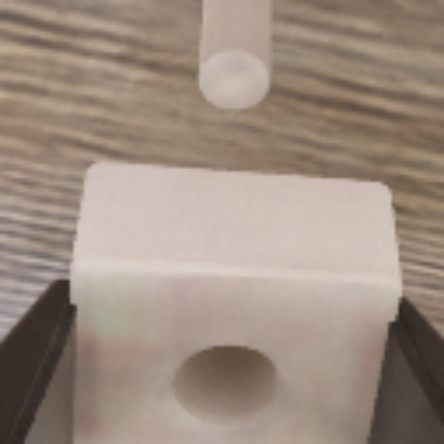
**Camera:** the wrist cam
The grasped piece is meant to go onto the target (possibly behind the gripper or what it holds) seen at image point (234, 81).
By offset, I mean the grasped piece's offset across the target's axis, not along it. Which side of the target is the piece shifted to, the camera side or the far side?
The far side, 3.8 mm.
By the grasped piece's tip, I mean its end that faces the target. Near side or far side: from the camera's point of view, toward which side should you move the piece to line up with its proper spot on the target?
Near side
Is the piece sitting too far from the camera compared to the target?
Yes
